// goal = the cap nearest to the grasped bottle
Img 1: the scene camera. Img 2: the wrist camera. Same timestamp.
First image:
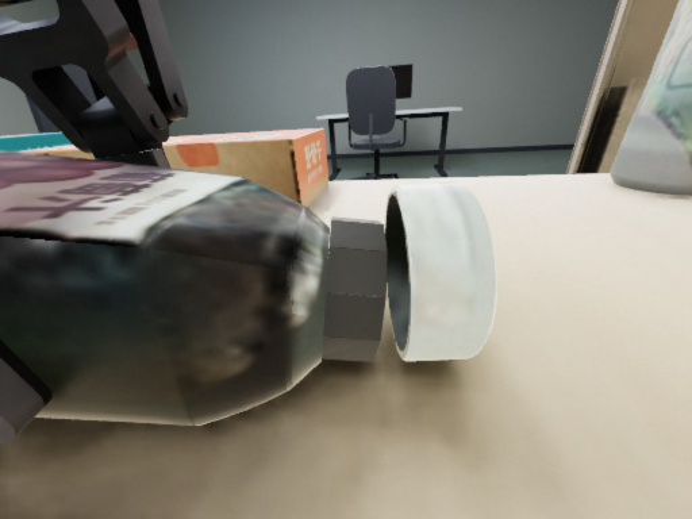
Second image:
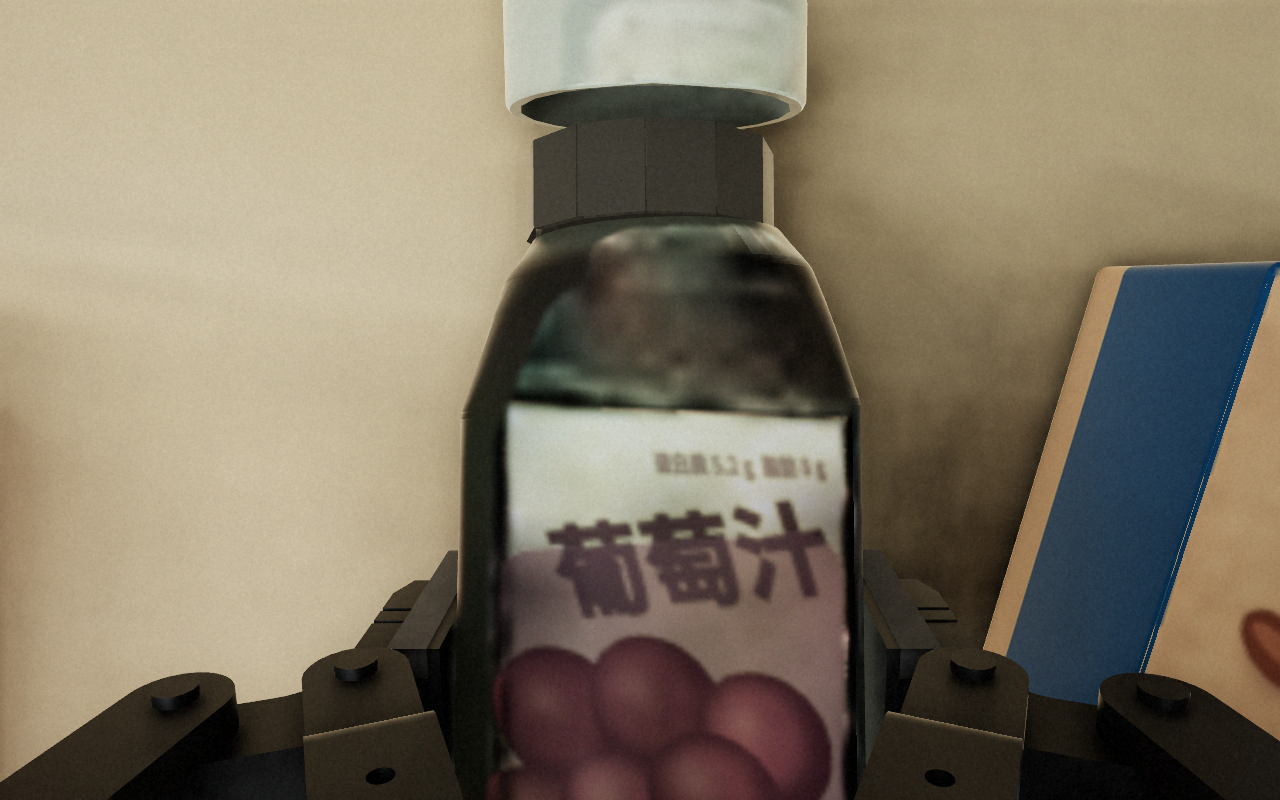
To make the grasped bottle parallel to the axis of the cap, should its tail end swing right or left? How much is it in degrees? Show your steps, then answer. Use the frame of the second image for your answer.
Leading end at (649, 156)
50 mm back along its center line: (653, 487)
If it were straight, that would be at (647, 480)
The difference has a component of 5.7 px right
At about 6.5 px/mm, that's 5.7 / 6.5 = 0.9 mm
Its tail end leans asin(0.9 / 50) = 1° that way, so its leading end points left
Final answer: 1° left
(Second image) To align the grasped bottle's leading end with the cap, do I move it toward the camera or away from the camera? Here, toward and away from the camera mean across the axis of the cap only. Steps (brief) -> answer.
The second image: leading end at (649, 156), cap at (655, 111)
The first image: leading end at (373, 289), cap at (395, 271)
Let g be the gap along the axis, d the offset away from the second image's camera, and s the offset to the right in the second image
s ≈ -0.8 mm
In the second image it looks 6.5 mm out along the axis: 0.99 g + 0.17 d = 6.5
In the first image it looks 4.5 mm across the axis (down is positive): 0.84 d + 0.54 s = 4.5
Solving: g = 5.6 mm, d = 5.9 mm
Final answer: Toward
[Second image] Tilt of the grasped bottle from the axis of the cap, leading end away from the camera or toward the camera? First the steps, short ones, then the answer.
If it were straight, the grasped bottle would be seen about 83° from end-on
It's seen about 74° from end-on
Its tail end leans 83 - 74 = 9° toward the camera, so its leading end points away from the camera
Final answer: Away
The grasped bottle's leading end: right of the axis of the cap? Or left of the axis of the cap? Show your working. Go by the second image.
Leading end at (649, 156), cap at (655, 111)
Gap along the axis ≈ 5.5 mm
Pushed straight in, it lands at (649, 118)
Its miss has a component of 5.8 px left
Scale that way ≈ 6.78 px/mm
Offset = 5.8 / 6.78 = 0.9 mm
Final answer: Left
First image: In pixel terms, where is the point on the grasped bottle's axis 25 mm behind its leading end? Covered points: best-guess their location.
(279, 282)
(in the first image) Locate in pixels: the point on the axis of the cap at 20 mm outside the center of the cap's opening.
(317, 275)
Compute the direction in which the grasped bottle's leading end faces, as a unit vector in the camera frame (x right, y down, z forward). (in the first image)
[1.00, 0.08, 0.05]
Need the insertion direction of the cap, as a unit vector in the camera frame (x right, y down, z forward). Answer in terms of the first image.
[1.00, -0.05, -0.04]
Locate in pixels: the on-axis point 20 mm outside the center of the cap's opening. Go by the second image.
(654, 251)
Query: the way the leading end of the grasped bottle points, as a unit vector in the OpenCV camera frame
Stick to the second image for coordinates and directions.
[-0.01, -1.00, 0.03]
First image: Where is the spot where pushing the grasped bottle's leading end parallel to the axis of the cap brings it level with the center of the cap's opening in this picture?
(393, 288)
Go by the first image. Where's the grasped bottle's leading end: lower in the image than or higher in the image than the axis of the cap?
Lower
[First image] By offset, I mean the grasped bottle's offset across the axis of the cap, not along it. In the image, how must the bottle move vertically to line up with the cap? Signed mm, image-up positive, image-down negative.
+4.4 mm
